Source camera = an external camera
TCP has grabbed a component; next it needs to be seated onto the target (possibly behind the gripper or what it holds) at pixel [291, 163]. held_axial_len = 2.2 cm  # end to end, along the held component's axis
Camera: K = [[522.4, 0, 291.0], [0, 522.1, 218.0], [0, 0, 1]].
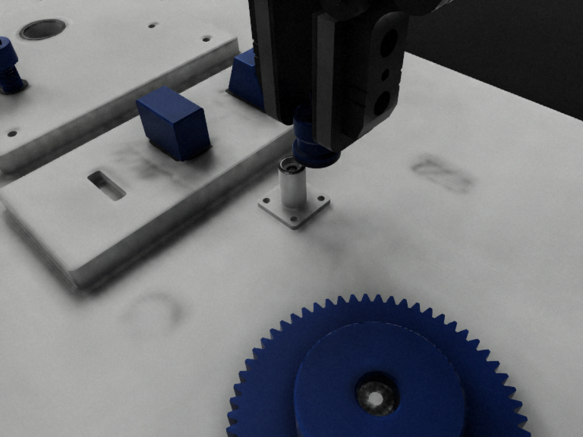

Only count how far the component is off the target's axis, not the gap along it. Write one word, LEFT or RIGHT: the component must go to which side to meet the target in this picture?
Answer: LEFT
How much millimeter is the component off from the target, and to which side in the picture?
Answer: 7.6 mm to the right
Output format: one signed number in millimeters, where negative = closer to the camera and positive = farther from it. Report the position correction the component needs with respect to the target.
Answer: -2.1
